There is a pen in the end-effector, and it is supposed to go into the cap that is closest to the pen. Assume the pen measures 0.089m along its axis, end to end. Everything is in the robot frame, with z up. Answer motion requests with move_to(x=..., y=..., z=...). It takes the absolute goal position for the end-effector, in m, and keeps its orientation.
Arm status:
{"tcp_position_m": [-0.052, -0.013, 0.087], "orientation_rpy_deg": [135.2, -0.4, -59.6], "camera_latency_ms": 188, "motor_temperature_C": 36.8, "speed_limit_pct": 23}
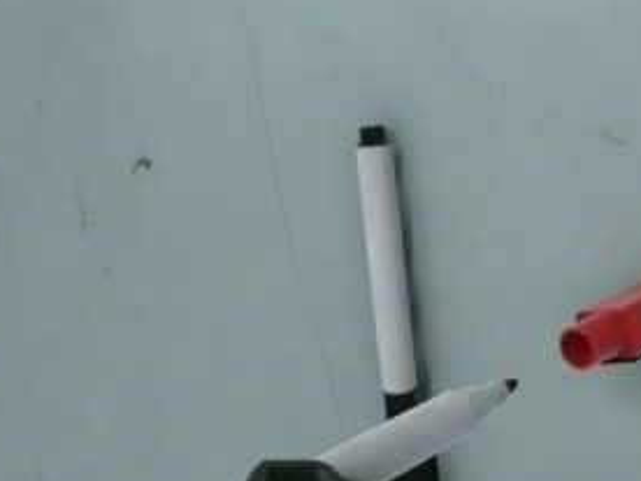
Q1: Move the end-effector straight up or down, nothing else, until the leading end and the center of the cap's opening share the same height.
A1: move_to(x=-0.052, y=-0.013, z=0.077)

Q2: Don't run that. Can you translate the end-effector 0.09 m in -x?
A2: move_to(x=-0.142, y=-0.013, z=0.087)
